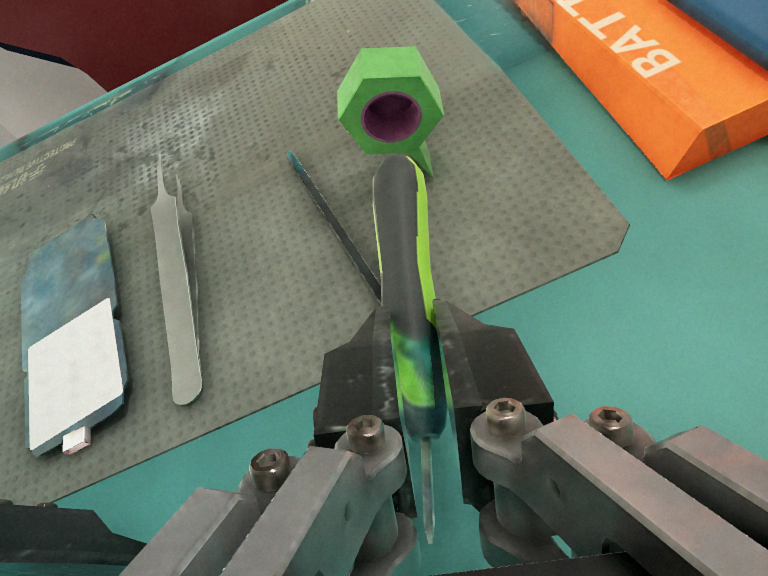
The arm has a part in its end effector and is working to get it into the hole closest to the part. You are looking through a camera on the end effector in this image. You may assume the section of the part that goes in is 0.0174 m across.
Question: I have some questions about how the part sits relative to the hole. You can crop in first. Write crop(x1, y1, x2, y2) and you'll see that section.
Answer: crop(260, 0, 580, 320)
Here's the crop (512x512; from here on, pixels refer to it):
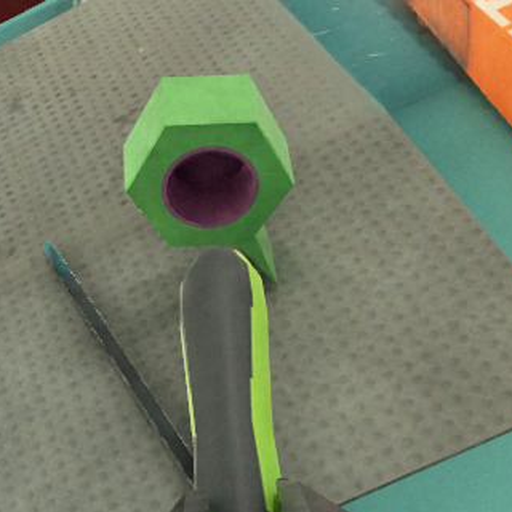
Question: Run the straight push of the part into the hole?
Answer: Yes. It's lined up and straight, so slide it straight in.
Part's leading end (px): (219, 265)
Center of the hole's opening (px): (210, 189)
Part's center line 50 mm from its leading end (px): (237, 464)
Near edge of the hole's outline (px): (205, 150)
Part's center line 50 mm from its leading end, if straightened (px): (240, 461)
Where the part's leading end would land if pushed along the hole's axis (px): (210, 188)
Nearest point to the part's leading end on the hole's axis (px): (218, 266)
